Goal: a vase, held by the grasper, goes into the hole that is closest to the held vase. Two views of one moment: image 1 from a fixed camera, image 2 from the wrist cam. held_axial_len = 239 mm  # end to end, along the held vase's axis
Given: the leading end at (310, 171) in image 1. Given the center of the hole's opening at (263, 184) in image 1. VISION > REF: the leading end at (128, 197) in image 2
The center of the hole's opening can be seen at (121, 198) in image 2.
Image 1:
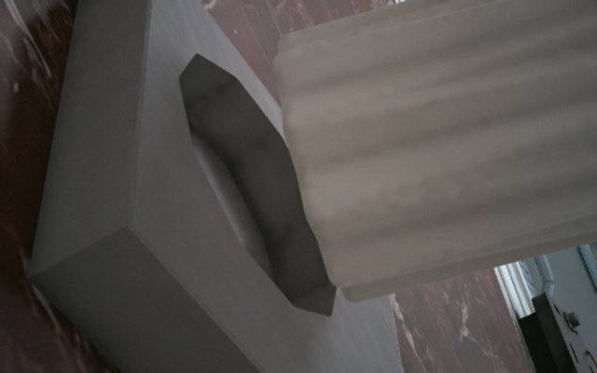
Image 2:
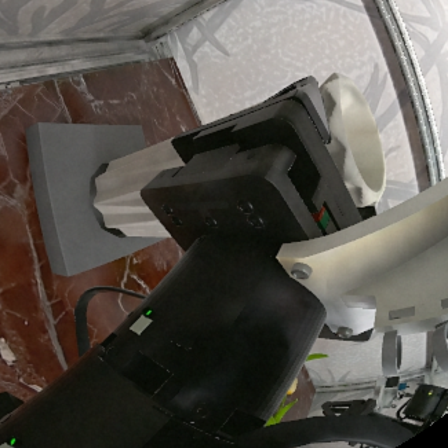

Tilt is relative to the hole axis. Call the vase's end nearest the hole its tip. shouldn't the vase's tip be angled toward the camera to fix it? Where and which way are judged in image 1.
no

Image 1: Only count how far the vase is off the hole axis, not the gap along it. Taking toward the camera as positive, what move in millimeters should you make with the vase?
2 mm

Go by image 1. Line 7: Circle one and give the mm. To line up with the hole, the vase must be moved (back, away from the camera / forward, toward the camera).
Forward, toward the camera, 2 mm

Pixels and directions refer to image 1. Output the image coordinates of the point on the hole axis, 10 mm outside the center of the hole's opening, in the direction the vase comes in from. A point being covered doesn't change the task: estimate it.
(291, 169)

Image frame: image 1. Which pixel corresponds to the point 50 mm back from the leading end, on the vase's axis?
(473, 127)

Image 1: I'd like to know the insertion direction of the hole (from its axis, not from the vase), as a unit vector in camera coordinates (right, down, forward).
[-0.85, 0.45, 0.27]

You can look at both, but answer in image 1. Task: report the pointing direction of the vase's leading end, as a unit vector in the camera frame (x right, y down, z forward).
[-0.96, 0.25, 0.14]

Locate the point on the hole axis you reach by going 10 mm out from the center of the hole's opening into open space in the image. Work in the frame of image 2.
(127, 197)

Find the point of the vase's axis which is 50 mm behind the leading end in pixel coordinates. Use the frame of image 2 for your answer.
(154, 192)

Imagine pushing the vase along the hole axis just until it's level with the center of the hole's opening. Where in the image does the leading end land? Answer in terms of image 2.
(118, 198)

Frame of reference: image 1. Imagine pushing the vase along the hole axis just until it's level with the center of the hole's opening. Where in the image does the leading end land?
(270, 192)

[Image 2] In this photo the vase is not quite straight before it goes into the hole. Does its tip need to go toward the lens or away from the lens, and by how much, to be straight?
Toward the lens, 15°

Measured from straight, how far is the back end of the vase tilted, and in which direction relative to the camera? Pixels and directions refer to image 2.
15°, toward the camera
